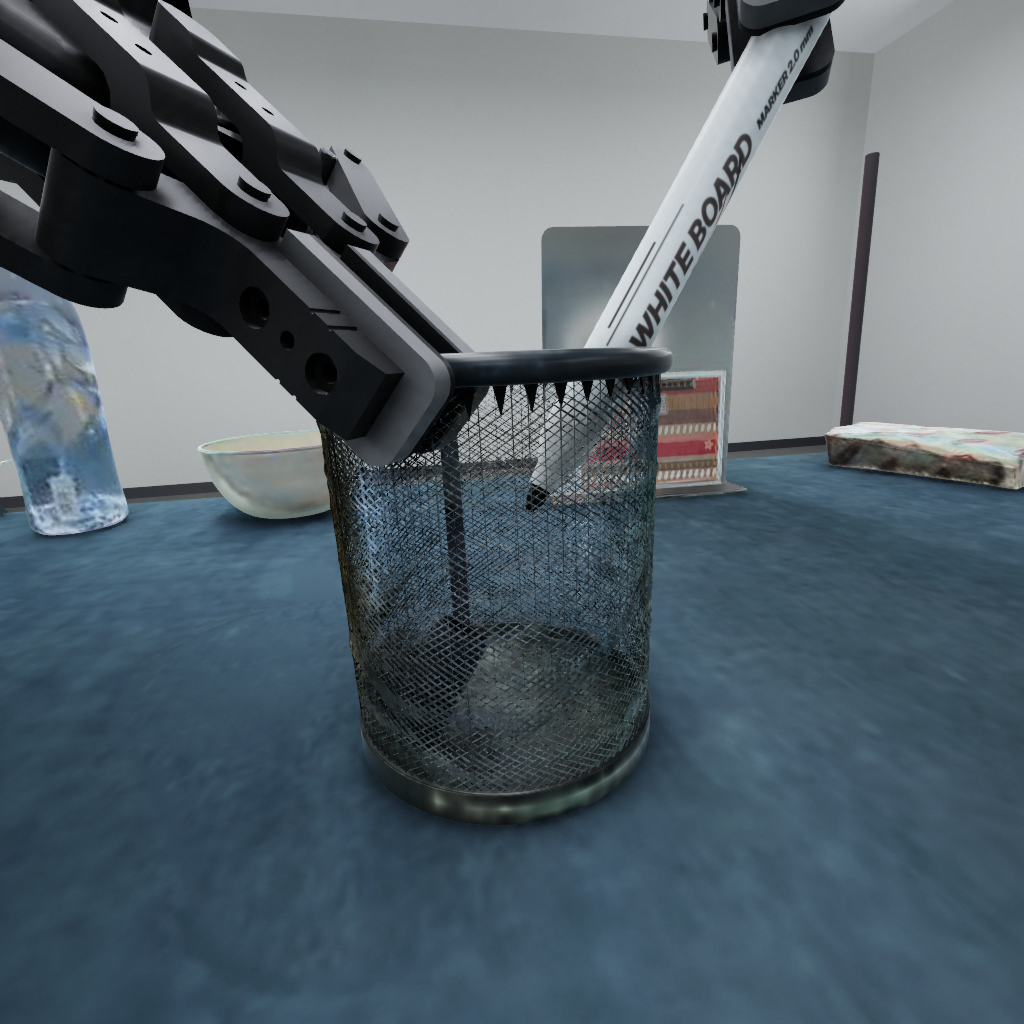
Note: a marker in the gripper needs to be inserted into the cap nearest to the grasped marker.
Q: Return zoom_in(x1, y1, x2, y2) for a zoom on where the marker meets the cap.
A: zoom_in(320, 420, 730, 830)
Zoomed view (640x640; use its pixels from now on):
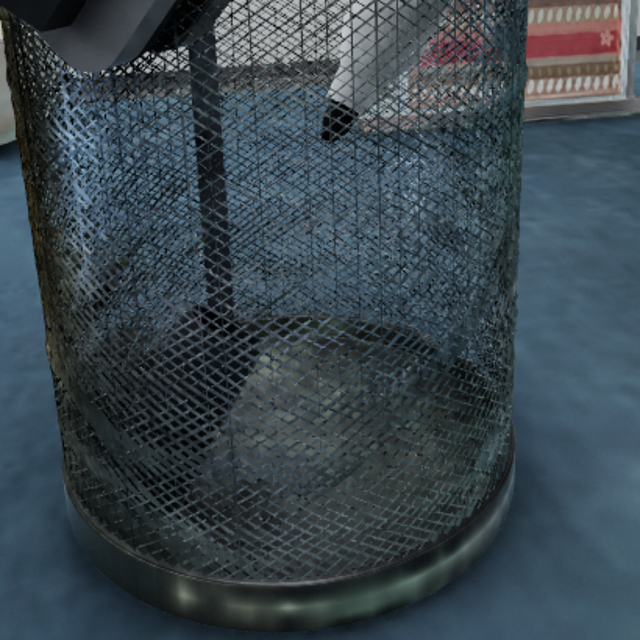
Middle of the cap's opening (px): (226, 326)
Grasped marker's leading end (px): (326, 142)
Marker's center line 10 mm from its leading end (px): (358, 83)
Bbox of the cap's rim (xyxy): [191, 306, 260, 347]
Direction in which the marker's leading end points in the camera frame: [-0.48, 0.88, -0.02]
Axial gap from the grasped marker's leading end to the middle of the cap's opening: 34.2 mm
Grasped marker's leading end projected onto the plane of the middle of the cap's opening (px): (216, 344)

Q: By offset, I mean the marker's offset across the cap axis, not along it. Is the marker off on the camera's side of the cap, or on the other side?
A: the camera's side

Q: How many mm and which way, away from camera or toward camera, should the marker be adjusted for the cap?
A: 12.6 mm away from the camera.

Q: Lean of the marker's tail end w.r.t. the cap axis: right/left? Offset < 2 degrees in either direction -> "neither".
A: neither
